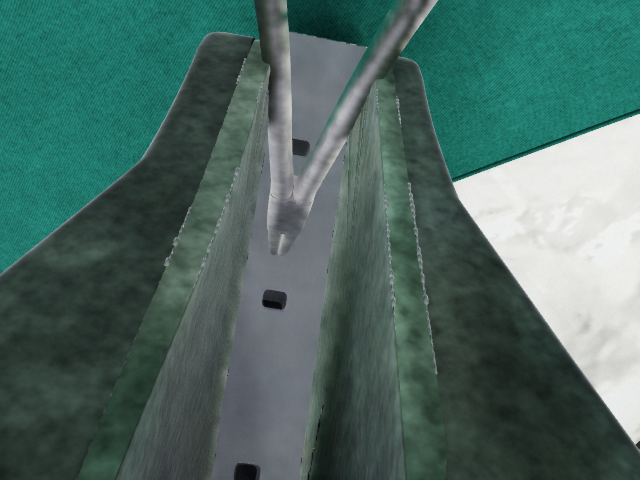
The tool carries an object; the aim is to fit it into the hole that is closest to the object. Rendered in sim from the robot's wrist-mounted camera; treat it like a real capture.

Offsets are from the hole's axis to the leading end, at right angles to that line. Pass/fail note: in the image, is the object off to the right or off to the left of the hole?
Off to the left
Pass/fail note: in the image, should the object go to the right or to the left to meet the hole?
To the right
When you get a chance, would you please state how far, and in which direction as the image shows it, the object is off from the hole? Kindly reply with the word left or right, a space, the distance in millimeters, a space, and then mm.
left 2 mm
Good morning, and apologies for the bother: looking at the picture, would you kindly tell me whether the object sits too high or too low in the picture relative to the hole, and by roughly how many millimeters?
Too high, by 4 mm
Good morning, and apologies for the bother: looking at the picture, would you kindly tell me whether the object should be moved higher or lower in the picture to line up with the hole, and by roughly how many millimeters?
Lower, by 4 mm
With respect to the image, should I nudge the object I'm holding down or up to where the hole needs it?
down
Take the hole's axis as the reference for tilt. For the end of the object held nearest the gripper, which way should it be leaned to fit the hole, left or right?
right
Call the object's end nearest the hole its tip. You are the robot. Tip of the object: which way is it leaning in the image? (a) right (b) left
a
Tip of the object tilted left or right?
Right
